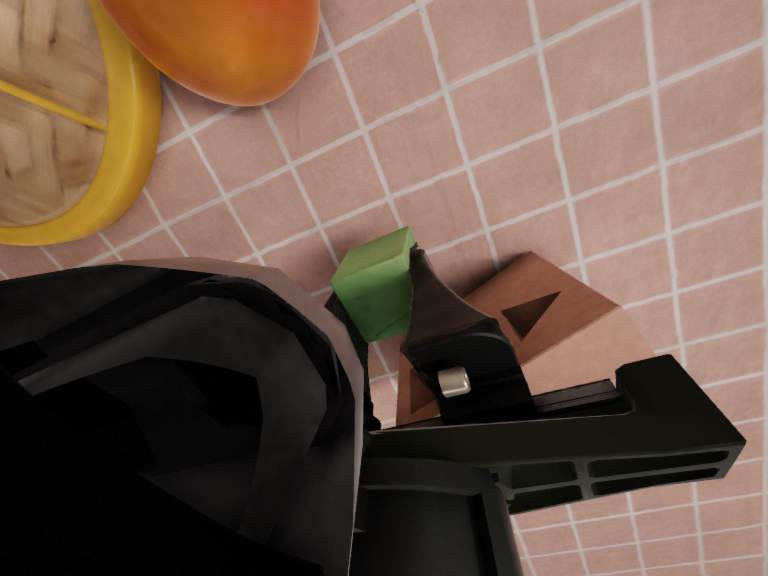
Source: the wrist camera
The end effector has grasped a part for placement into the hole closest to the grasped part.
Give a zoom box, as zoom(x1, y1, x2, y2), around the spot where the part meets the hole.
zoom(270, 210, 560, 500)
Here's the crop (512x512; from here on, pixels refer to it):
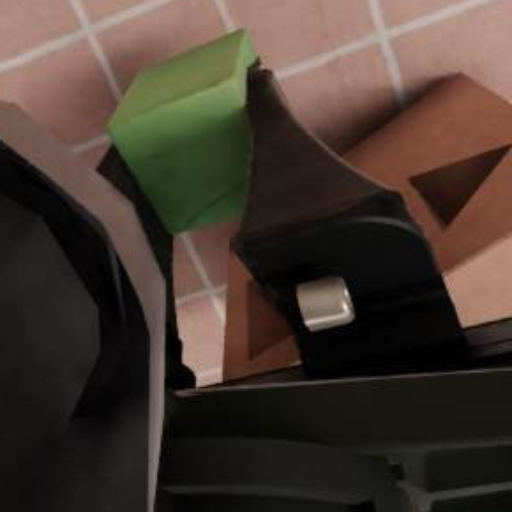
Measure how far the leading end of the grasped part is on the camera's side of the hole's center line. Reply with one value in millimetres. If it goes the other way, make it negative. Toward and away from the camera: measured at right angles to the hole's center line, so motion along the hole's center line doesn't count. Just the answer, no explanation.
-0.6
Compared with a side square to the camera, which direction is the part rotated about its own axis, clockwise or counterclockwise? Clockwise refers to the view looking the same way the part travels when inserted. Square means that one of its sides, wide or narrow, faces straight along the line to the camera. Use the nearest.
Clockwise
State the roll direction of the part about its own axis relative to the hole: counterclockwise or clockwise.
Clockwise
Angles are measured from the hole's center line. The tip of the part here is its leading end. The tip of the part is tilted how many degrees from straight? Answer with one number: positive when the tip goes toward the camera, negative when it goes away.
-13°
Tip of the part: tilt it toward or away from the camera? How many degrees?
Toward, 13°
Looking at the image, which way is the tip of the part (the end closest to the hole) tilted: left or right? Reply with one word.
left
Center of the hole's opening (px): (294, 287)
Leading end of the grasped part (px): (234, 181)
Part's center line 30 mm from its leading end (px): (185, 91)
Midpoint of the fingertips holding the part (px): (205, 119)
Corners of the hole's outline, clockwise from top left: (246, 282), (334, 222), (357, 293), (246, 362)
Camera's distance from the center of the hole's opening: 16.2 cm
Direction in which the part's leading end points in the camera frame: [0.44, 0.80, 0.41]
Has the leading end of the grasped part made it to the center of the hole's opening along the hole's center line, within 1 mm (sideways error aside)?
No
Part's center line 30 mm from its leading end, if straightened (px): (161, 101)
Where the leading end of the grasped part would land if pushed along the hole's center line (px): (313, 266)
